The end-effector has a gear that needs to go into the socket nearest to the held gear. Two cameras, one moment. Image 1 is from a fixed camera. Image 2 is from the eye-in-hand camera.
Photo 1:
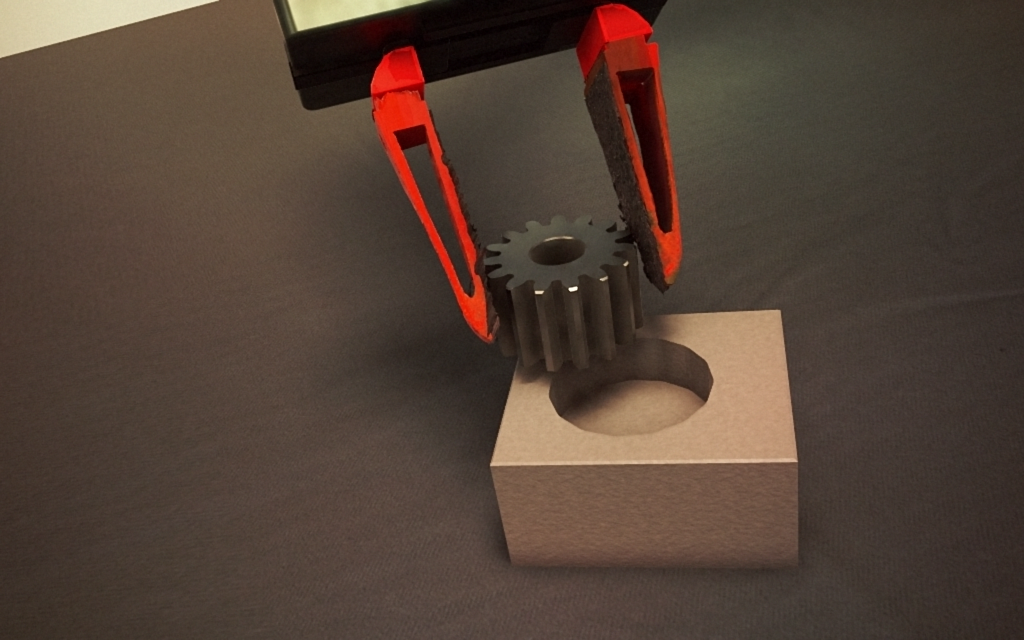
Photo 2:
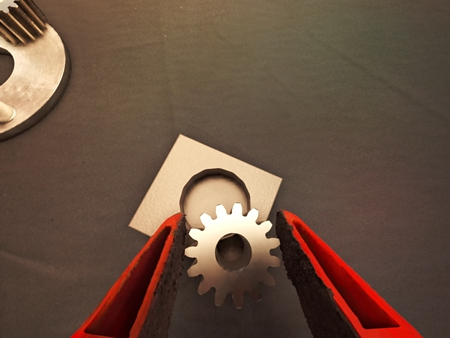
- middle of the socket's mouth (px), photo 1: [629, 383]
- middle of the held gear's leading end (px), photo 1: [568, 328]
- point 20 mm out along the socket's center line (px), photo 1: [622, 321]
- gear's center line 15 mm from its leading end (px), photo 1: [562, 283]
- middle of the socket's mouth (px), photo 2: [215, 202]
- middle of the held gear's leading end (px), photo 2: [230, 245]
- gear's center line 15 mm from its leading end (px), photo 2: [231, 249]
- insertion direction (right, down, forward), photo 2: [-0.03, 0.26, 0.96]
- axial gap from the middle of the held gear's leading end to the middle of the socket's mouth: 6.3 mm
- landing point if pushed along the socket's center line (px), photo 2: [229, 244]
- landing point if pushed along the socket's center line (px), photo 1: [571, 346]

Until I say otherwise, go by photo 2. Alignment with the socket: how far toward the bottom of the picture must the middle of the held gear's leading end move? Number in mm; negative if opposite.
-24.4

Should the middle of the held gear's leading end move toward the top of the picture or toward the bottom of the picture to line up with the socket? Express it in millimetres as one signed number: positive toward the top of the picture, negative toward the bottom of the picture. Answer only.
+24.4

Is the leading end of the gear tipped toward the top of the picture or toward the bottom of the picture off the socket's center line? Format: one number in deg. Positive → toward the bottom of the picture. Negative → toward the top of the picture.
+0.3
